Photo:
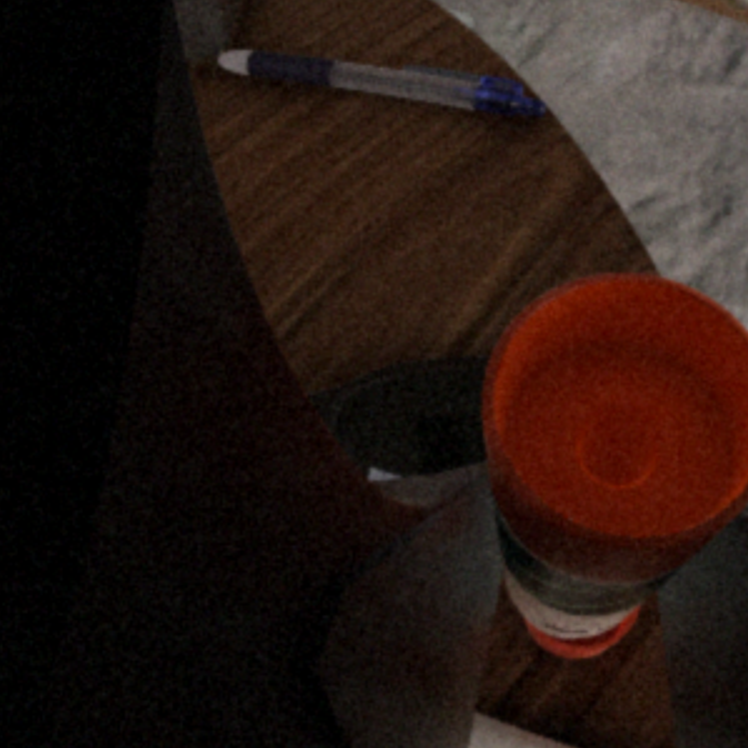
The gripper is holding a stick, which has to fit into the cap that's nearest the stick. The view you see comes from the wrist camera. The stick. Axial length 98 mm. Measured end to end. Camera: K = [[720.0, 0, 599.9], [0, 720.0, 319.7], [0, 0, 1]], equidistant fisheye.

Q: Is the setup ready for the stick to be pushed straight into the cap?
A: Not yet. Shift the stick 2.7 mm right and 1.0 mm toward the bottom of the picture. Then guide it straight in.
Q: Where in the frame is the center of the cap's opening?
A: (580,592)
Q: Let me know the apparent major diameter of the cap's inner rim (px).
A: 112
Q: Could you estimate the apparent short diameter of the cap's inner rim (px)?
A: 105
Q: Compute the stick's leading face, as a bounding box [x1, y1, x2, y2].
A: [513, 531, 624, 638]
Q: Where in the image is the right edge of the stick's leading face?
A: (624,585)
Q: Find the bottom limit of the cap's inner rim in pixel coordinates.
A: (580,646)
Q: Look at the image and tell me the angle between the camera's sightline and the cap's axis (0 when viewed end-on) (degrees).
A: 9.8
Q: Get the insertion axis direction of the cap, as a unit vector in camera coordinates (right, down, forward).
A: [-0.08, 0.51, 0.85]
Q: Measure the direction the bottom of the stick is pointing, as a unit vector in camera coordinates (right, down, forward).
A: [-0.10, 0.50, 0.86]
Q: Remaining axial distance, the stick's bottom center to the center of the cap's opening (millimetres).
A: Unclear when looking along the axis: probably 0 to 7 mm. A look from the side would help.
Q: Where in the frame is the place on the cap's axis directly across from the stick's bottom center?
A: (581,589)
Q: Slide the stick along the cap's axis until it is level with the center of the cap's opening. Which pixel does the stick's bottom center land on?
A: (568,587)
